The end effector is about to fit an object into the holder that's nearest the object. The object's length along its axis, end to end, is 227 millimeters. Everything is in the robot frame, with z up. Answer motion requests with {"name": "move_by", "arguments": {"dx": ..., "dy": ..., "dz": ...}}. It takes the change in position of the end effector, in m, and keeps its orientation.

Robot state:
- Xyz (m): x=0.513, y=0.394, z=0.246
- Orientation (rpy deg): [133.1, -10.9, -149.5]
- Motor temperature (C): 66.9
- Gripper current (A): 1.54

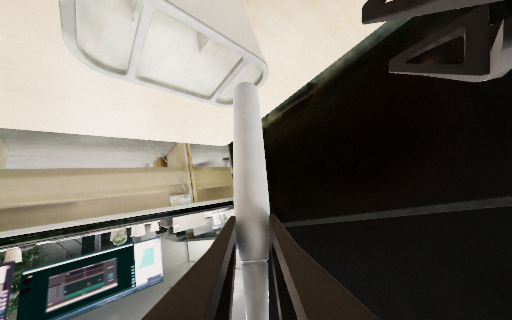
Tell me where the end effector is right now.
x=0.513, y=0.394, z=0.246
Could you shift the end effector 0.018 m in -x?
{"name": "move_by", "arguments": {"dx": -0.018, "dy": 0.000, "dz": 0.000}}
